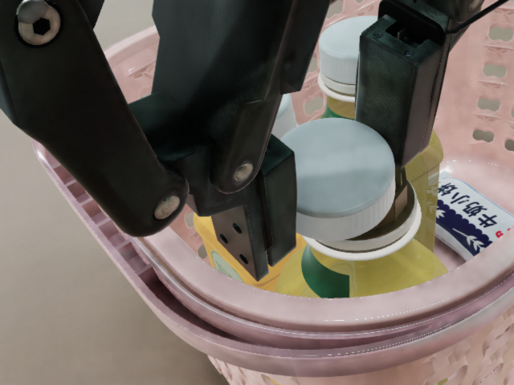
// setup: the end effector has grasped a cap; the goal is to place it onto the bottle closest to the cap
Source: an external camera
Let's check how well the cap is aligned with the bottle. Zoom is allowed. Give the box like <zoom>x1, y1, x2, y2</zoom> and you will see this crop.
<zoom>190, 100, 460, 370</zoom>
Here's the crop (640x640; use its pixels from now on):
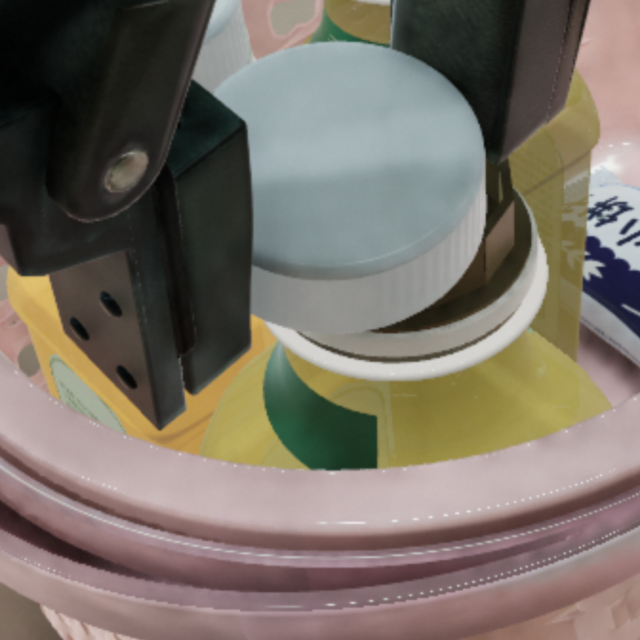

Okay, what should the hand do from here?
Tilt the cap's upper end 11.9° away from the camera, pivoting on its lower end. Shift the cap 8 mm right and 8 mm away from the camera. Then guide it straight on.

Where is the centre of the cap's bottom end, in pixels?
(334, 209)

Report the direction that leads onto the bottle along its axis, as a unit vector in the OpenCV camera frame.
[0.16, 0.74, 0.65]

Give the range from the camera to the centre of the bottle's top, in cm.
19.6 cm

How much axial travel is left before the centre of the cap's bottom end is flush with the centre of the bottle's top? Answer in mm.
4 mm

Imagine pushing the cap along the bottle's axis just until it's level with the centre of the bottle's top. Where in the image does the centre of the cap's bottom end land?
(336, 232)
